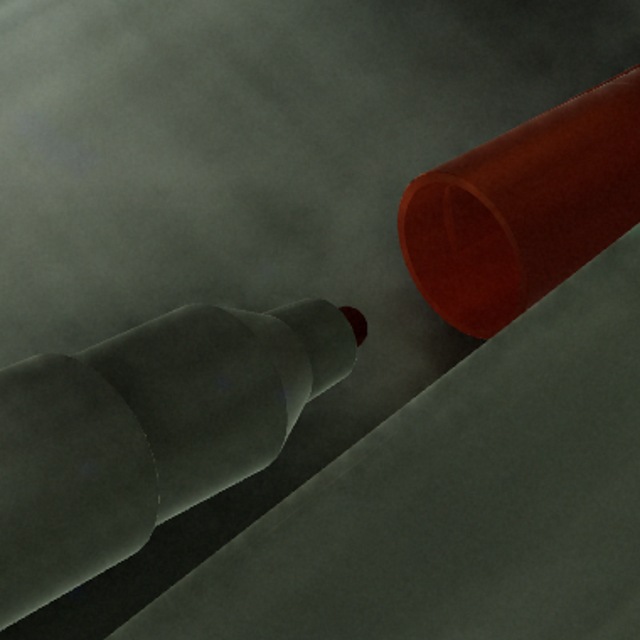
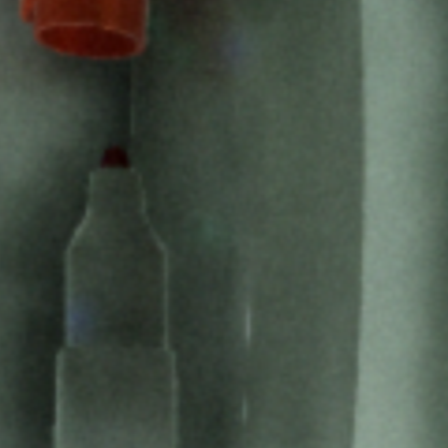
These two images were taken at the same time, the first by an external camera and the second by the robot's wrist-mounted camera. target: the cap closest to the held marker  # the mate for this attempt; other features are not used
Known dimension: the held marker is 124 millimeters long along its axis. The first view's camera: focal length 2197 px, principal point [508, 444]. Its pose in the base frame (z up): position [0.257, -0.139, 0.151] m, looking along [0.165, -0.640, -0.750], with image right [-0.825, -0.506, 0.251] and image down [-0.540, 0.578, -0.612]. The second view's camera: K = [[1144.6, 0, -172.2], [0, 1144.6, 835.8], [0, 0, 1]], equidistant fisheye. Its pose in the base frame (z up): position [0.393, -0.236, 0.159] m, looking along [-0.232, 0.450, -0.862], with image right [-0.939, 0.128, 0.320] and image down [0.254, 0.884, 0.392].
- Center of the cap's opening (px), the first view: [460, 256]
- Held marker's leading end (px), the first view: [359, 321]
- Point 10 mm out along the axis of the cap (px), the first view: [379, 301]
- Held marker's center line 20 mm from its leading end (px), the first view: [183, 406]
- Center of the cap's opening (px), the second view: [88, 41]
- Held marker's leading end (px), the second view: [115, 148]
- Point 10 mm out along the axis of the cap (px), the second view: [83, 104]
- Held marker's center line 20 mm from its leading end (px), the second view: [116, 282]
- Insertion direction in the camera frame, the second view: [0.09, -0.92, -0.37]
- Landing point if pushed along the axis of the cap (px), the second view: [123, 40]
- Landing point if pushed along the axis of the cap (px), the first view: [497, 245]
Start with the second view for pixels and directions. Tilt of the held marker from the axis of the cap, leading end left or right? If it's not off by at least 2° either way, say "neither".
Left
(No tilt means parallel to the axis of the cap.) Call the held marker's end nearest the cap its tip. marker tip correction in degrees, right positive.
6
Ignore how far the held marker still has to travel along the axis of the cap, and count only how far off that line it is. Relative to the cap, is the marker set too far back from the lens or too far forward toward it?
Too far forward toward the lens, 2.1 mm.
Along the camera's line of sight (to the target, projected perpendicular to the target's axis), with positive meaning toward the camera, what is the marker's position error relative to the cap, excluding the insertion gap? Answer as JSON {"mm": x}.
{"mm": 2.1}
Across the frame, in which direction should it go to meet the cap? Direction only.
left
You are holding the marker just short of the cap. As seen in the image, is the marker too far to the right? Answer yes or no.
Yes
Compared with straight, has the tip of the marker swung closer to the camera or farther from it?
farther
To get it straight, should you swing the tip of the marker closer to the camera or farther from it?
closer
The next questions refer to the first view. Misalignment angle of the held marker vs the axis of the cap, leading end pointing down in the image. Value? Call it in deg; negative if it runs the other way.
+2
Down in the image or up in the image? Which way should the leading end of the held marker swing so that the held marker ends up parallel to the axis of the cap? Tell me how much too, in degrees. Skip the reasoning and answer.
2° up
